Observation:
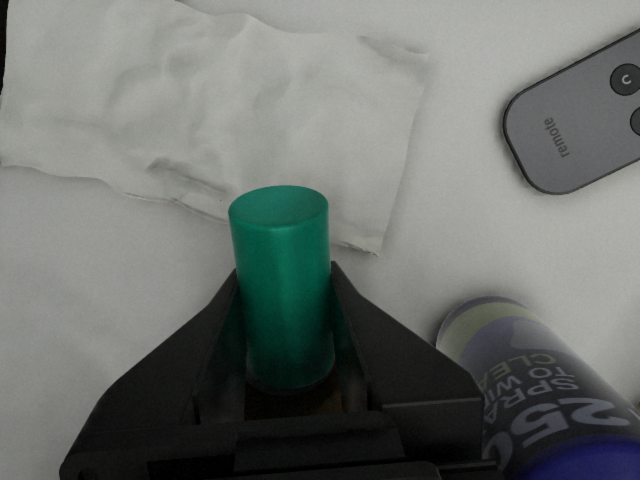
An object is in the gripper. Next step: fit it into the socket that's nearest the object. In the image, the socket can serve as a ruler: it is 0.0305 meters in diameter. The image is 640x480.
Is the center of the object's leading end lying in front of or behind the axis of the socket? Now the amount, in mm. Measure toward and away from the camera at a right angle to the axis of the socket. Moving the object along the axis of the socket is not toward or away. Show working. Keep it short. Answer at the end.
Leading end at (292, 358), socket at (287, 356)
Gap along the axis ≈ 7.5 mm
Pushed straight in, it lands at (293, 372)
Its miss has a component of 16.8 px toward the viewer
Scale that way ≈ 2.13 px/mm
Offset = 16.8 / 2.13 = 7.9 mm
Answer: 7.9 mm in front
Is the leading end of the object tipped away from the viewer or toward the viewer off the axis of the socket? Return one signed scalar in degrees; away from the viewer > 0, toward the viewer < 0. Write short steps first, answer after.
If it were straight, the object would be seen about 41° from end-on
It's seen about 48° from end-on
Its rear end leans 48 - 41 = 7° away from the viewer, so its leading end points toward the viewer
Answer: -7
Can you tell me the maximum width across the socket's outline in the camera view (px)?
82
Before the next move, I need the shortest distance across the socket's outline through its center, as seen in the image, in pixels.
63
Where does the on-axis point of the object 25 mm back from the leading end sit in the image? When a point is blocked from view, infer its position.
(286, 300)
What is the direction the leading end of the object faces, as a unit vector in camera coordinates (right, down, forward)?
[0.05, 0.87, 0.49]
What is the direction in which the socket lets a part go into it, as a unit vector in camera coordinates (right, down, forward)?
[0.02, 0.81, 0.59]
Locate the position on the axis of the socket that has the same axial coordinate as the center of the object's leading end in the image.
(285, 342)
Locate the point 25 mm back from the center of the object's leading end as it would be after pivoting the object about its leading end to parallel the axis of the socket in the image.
(288, 306)
